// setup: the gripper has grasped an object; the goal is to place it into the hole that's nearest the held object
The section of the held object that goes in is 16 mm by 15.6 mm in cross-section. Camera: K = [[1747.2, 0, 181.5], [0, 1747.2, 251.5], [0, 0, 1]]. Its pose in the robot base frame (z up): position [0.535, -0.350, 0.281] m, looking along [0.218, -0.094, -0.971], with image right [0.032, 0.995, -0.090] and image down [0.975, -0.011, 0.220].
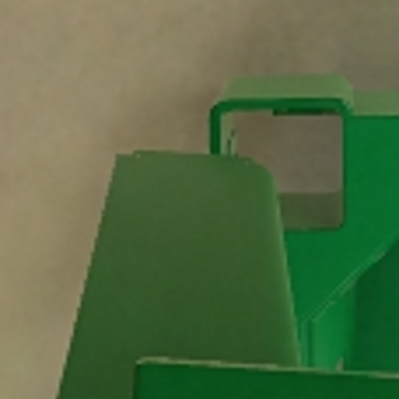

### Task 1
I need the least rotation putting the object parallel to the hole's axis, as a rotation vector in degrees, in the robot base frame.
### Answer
[4, -3, 0]
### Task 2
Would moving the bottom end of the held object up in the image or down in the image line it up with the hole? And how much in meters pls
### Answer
up, 0.004 m
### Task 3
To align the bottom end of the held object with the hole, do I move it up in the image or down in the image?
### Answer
up
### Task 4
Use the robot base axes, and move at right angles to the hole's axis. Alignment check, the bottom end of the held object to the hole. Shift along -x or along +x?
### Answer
-x
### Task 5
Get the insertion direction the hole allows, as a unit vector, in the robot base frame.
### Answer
[0.00, 0.00, -1.00]
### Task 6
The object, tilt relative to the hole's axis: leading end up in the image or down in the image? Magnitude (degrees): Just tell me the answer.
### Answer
up, 3°
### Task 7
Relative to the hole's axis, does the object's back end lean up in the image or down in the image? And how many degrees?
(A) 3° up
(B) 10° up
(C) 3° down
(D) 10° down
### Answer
C
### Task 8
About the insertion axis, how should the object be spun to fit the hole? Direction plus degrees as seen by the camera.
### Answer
CCW 6°
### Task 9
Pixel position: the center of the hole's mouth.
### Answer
(282, 170)
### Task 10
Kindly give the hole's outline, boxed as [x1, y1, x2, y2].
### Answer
[218, 108, 344, 231]
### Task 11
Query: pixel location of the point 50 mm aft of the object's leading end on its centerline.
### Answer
(187, 339)
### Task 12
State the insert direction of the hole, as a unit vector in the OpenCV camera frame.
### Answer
[0.09, -0.22, 0.97]
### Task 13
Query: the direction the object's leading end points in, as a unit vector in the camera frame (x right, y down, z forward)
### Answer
[0.02, -0.27, 0.96]
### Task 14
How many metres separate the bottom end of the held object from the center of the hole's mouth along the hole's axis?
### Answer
Unclear when looking along the axis: probably 0.008 to 0.032 m. A look from the side would help.
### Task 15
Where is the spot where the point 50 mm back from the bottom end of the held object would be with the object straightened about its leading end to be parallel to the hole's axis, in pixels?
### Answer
(150, 314)
